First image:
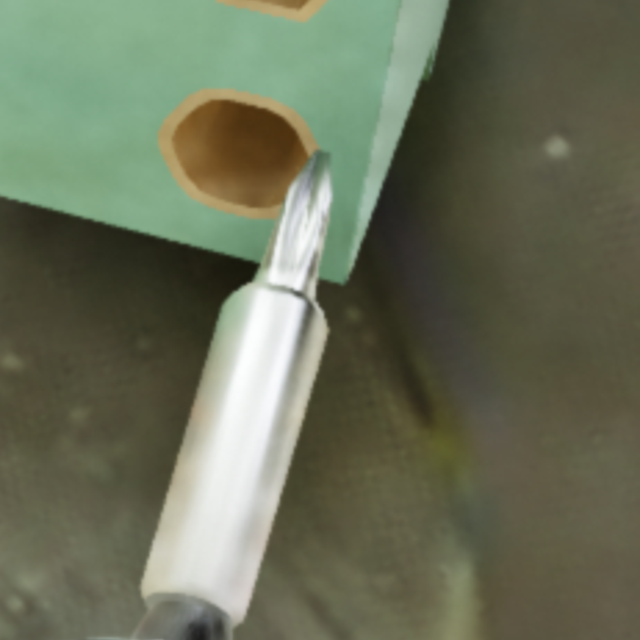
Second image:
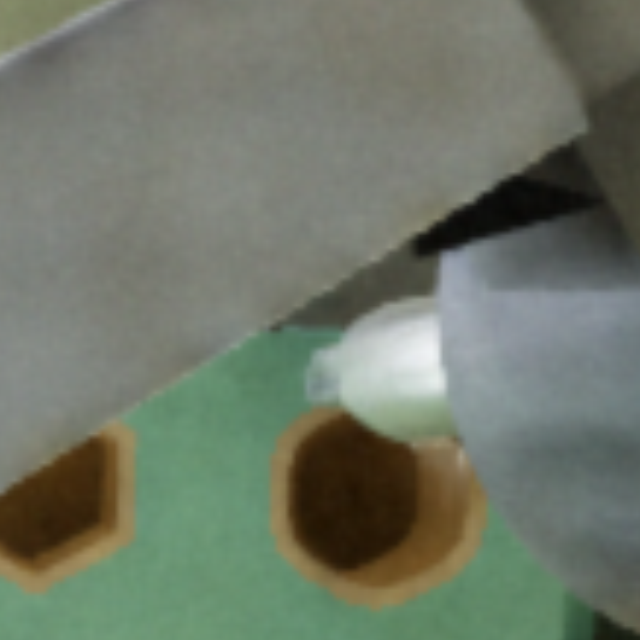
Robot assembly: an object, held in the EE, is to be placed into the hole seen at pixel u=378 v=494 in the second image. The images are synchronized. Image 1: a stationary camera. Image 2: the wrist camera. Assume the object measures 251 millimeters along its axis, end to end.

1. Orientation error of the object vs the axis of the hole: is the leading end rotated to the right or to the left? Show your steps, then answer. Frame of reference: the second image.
Leading end at (312, 383)
50 mm back along its center line: (579, 340)
If it were straight, that would be at (395, 371)
The difference has a component of 188.0 px to the right
At about 16.31 px/mm, that's 188.0 / 16.31 = 11.5 mm
Its back end leans asin(11.5 / 50) = 13° that way, so its leading end points to the left
Answer: Left
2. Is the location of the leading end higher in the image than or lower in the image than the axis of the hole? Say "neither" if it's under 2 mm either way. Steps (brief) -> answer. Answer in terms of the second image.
Leading end at (312, 383), hole at (378, 494)
Gap along the axis ≈ 2.6 mm
Pushed straight in, it lands at (309, 384)
Its miss has a component of 110.8 px toward the top of the picture
Scale that way ≈ 13.21 px/mm
Offset = 110.8 / 13.21 = 8.4 mm
Answer: Higher
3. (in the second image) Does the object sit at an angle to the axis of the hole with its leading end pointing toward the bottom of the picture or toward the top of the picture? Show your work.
Leading end at (312, 383)
50 mm back along its center line: (579, 340)
If it were straight, that would be at (395, 371)
The difference has a component of 31.8 px toward the top of the picture
At about 16.39 px/mm, that's 31.8 / 16.39 = 1.9 mm
Its back end leans asin(1.9 / 50) = 2° that way, so its leading end points toward the bottom of the picture
Answer: Down
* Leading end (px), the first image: (323, 151)
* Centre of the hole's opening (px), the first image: (241, 154)
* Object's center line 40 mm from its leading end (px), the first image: (220, 516)
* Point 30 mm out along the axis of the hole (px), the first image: (151, 368)
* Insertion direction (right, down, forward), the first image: [0.39, -0.70, 0.59]
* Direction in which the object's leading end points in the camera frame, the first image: [0.33, -0.85, 0.42]
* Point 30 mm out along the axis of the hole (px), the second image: (431, 502)
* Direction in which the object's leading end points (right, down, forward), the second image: [-0.35, 0.14, 0.93]
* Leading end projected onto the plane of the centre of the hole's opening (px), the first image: (330, 133)
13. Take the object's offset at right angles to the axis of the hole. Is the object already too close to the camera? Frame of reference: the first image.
Yes
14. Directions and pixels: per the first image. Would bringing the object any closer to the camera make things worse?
Yes
